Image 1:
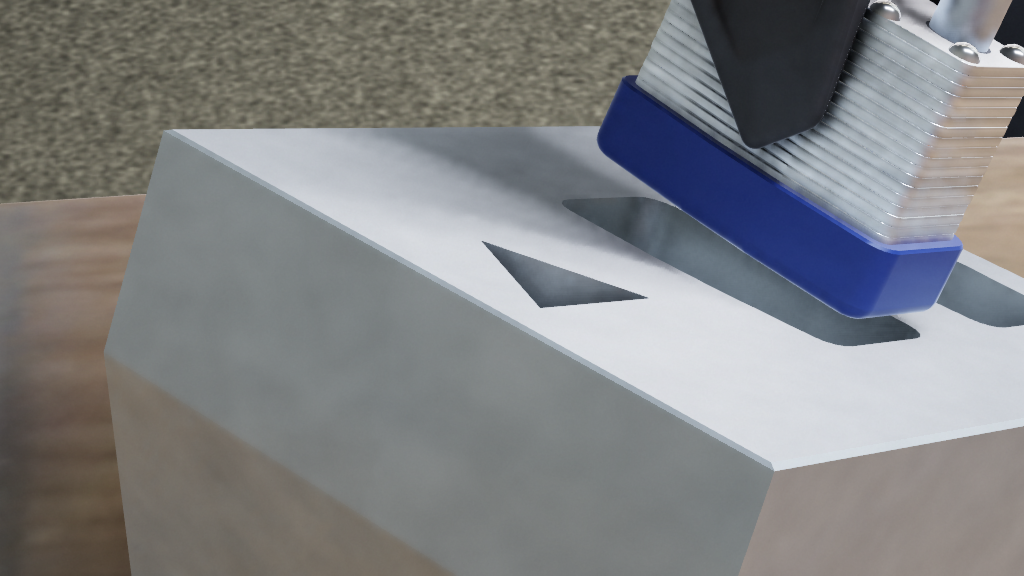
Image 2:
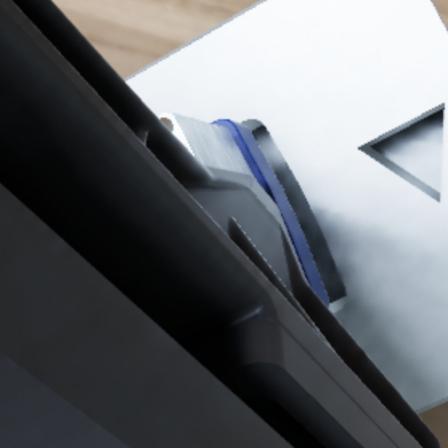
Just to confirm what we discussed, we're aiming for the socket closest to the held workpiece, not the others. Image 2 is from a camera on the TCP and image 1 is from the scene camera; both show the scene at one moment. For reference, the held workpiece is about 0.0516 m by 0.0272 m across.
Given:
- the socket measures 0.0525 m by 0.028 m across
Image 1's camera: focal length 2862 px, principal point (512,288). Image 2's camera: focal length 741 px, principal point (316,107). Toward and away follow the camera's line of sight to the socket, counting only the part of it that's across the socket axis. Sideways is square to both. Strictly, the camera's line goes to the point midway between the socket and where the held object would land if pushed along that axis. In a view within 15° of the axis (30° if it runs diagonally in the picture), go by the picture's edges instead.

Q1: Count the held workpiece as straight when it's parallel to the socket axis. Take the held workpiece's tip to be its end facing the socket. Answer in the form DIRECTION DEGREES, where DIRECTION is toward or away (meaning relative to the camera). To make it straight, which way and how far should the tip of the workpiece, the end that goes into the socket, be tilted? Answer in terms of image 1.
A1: toward 3.1
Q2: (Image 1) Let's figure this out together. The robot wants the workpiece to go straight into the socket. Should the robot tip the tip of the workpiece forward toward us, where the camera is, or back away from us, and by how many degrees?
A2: Forward toward us, 3.1 degrees.
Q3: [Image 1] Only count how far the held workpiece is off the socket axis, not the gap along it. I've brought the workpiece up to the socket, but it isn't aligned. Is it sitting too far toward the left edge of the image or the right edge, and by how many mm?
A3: The right edge, 1.0 mm
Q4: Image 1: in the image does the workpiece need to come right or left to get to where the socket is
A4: left
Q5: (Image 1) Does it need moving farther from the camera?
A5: No.
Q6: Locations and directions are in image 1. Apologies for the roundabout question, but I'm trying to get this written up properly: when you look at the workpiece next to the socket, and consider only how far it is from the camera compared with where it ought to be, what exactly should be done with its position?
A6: Move it closer to the camera
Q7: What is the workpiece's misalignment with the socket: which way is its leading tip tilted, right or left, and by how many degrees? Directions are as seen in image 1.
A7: Left, 6.3 degrees
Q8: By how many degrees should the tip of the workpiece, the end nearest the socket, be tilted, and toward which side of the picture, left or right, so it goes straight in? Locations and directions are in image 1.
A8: 6.3° to the right
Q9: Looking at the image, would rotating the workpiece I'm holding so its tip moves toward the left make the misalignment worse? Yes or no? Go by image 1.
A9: Yes
